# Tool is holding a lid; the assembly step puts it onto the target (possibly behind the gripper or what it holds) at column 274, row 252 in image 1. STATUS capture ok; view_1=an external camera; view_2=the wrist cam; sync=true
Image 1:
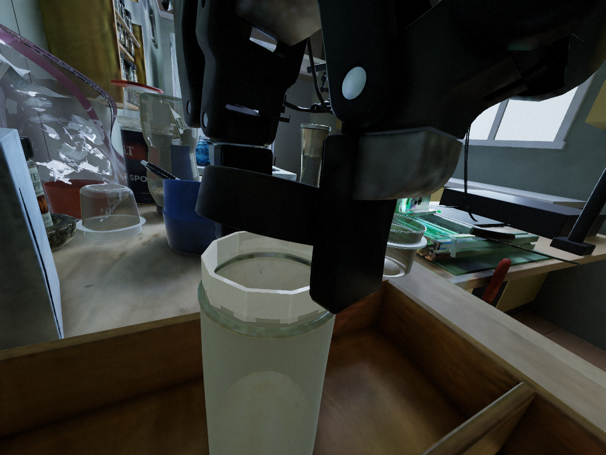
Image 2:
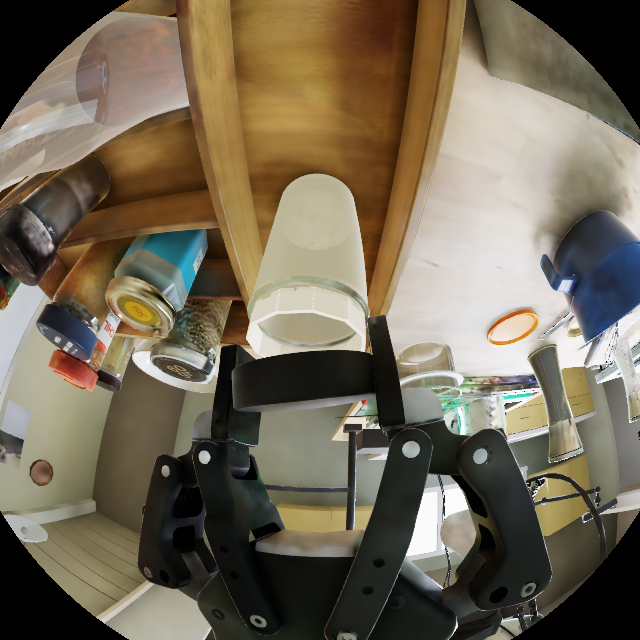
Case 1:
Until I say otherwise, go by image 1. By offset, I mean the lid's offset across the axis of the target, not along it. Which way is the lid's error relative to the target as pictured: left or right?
Right
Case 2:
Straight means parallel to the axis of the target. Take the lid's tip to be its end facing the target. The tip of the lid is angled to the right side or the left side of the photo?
It is angled to the left side.
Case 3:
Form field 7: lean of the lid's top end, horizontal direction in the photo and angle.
Right, 8°
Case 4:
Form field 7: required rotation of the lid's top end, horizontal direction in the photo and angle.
Left, 8°
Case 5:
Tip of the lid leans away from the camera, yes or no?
No
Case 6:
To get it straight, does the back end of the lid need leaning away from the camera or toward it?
Toward the camera
